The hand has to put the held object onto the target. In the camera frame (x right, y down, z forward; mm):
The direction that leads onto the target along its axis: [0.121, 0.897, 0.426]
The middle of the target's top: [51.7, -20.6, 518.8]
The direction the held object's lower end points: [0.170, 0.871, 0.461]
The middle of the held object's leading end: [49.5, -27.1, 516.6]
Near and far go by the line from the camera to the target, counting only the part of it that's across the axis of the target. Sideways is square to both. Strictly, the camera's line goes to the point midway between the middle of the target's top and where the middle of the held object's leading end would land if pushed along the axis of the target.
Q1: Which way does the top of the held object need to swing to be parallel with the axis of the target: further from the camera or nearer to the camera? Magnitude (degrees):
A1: further, 3°
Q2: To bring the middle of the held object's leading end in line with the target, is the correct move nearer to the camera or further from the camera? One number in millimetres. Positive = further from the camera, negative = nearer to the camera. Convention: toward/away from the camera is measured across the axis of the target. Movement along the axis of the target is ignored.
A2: -0.8
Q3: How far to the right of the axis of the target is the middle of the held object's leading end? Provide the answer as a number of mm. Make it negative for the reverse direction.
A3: -1.4
